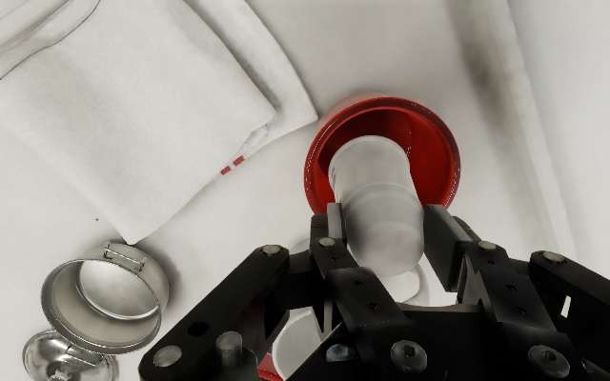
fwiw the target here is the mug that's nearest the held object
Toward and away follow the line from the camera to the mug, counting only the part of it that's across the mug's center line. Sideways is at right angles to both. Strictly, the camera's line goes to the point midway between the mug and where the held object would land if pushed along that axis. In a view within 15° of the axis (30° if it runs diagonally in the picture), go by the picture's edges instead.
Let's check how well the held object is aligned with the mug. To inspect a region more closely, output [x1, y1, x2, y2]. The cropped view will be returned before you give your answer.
[240, 40, 570, 370]
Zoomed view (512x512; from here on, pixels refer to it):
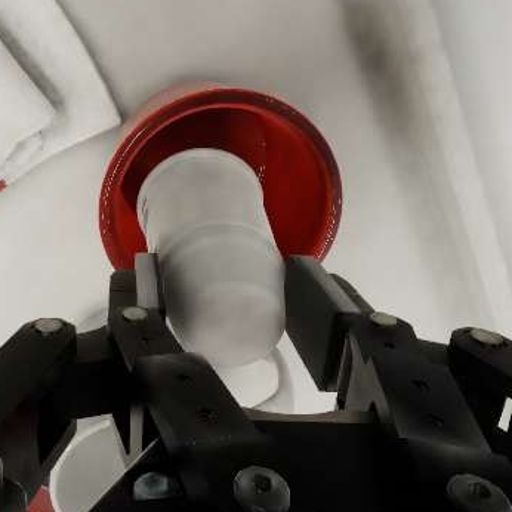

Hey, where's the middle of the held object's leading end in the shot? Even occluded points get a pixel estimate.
(199, 205)

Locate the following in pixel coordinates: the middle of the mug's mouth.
(218, 214)

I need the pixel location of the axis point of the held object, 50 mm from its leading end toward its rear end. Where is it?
(219, 285)

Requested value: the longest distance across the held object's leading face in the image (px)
126 px

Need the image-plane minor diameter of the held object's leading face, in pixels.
108 px

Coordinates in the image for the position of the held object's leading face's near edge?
(172, 154)

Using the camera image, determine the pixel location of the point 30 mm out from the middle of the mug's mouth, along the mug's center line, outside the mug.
(235, 244)

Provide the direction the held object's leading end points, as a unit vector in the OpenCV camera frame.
[0.03, -0.51, 0.86]

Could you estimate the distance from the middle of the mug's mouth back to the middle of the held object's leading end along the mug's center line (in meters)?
0.0045 m

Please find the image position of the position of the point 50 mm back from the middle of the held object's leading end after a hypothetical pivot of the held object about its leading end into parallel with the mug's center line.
(225, 262)

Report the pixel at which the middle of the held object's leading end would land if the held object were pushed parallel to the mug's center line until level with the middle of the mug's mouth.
(197, 201)

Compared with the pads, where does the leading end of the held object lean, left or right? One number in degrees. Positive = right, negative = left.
0

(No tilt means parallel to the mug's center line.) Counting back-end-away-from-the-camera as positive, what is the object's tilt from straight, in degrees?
7 degrees

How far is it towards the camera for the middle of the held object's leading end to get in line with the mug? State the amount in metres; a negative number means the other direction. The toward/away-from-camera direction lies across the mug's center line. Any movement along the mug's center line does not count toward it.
-0.0083

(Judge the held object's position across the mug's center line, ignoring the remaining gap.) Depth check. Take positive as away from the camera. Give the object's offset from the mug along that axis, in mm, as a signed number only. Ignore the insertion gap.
-8.3

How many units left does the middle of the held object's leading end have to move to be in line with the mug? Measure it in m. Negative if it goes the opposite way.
-0.0050
